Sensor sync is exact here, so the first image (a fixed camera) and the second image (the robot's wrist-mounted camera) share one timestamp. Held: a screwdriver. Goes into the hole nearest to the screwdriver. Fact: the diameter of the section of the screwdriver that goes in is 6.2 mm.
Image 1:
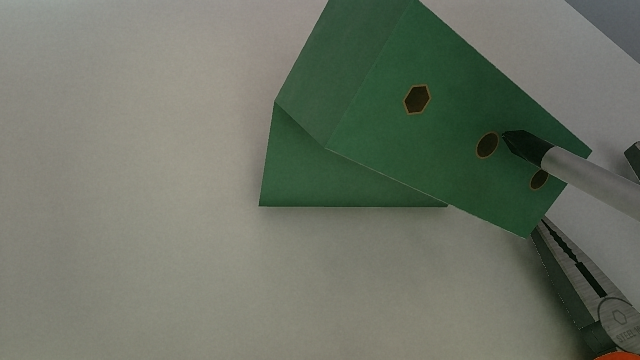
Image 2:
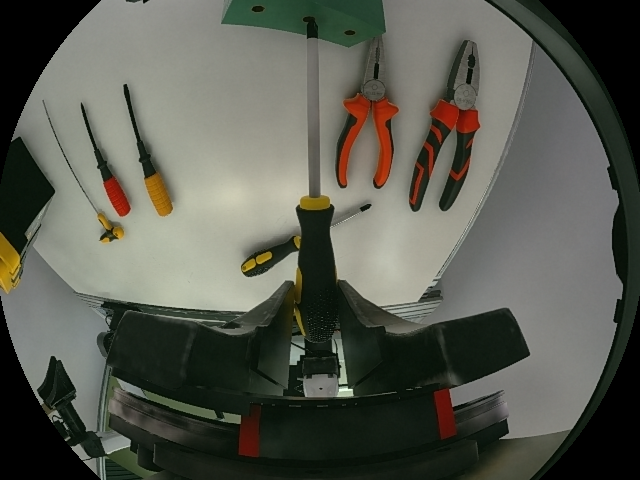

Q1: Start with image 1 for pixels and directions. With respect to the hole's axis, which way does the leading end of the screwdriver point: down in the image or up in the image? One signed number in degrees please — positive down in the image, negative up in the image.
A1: -1
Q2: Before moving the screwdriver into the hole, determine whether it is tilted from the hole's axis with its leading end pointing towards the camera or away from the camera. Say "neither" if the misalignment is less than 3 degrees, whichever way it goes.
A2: neither
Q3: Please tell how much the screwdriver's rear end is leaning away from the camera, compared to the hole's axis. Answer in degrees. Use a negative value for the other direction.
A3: 0
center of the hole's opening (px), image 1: (487, 145)
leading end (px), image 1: (504, 134)
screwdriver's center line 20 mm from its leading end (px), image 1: (571, 169)
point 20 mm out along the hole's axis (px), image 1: (550, 179)
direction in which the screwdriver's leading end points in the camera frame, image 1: [-0.40, -0.47, 0.79]
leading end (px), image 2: (312, 19)
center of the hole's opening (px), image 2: (308, 19)
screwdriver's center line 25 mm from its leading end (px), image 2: (312, 56)
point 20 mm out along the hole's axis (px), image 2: (309, 46)
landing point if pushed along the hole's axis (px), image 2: (312, 15)
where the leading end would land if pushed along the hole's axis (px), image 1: (495, 130)
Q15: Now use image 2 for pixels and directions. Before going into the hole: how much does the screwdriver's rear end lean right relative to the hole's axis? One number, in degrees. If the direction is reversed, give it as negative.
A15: 0
